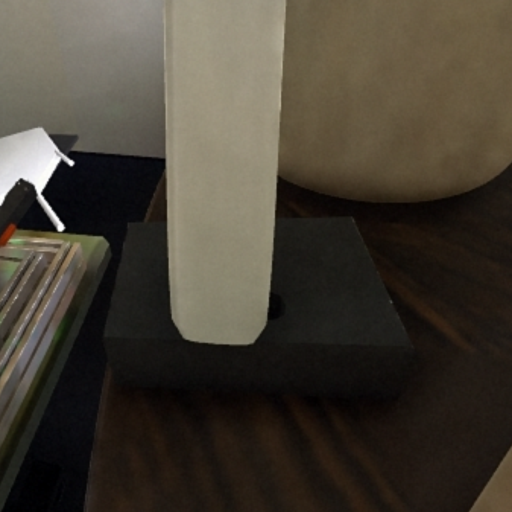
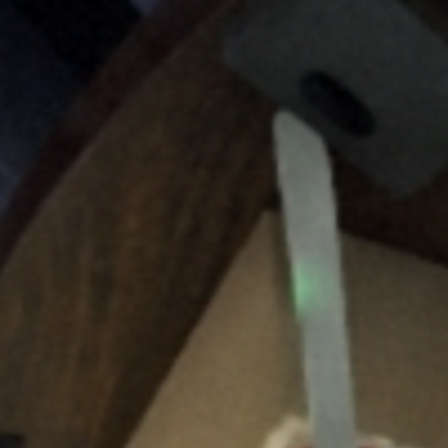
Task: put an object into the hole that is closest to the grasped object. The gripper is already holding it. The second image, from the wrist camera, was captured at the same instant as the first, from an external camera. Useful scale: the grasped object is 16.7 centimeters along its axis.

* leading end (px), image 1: (217, 336)
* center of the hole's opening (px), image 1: (228, 303)
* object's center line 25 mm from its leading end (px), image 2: (310, 216)
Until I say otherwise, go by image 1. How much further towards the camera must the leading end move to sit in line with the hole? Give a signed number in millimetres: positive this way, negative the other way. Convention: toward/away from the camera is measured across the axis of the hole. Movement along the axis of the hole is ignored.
-8.3
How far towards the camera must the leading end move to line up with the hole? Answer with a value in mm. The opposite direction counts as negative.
-8.3
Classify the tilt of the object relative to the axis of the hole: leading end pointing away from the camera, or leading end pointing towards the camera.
away
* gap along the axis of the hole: 1.4 mm
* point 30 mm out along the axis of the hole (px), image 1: (223, 165)
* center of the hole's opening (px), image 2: (337, 104)
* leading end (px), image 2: (299, 127)
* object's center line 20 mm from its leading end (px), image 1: (219, 253)
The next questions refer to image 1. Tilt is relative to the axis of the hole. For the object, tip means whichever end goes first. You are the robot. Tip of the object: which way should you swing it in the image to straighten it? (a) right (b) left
a
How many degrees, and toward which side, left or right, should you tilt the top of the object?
3 degrees, left
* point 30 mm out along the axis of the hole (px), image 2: (355, 203)
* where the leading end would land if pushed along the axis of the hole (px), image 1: (218, 342)
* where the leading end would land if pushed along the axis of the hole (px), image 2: (299, 123)
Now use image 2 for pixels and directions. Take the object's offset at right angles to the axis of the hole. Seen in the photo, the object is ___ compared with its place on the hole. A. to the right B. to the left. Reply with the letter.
B
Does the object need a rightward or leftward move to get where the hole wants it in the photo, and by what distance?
Rightward, 8.0 mm
